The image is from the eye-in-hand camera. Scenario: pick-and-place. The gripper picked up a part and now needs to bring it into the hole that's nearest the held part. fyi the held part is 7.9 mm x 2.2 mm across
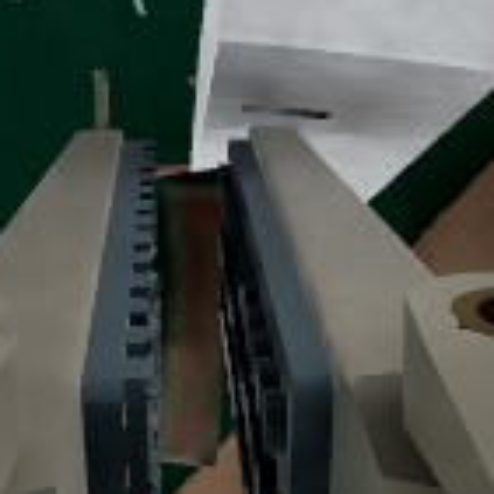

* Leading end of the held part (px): (201, 165)
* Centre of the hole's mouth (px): (286, 111)
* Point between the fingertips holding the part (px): (188, 241)
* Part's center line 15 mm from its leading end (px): (190, 315)
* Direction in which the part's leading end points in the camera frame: [0.08, -1.00, -0.04]
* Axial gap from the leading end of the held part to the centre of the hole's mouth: 5.6 mm
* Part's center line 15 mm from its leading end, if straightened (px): (190, 315)
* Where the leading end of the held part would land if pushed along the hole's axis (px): (205, 111)
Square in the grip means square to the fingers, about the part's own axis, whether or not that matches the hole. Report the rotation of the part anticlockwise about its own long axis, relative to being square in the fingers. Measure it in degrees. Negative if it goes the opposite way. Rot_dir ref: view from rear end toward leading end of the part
15
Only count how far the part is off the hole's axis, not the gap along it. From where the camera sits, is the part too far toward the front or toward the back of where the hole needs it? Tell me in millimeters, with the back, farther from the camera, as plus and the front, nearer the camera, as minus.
+2.2 mm
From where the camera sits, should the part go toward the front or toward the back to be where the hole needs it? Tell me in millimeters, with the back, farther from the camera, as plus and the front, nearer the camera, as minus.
-2.2 mm
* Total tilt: 1 deg
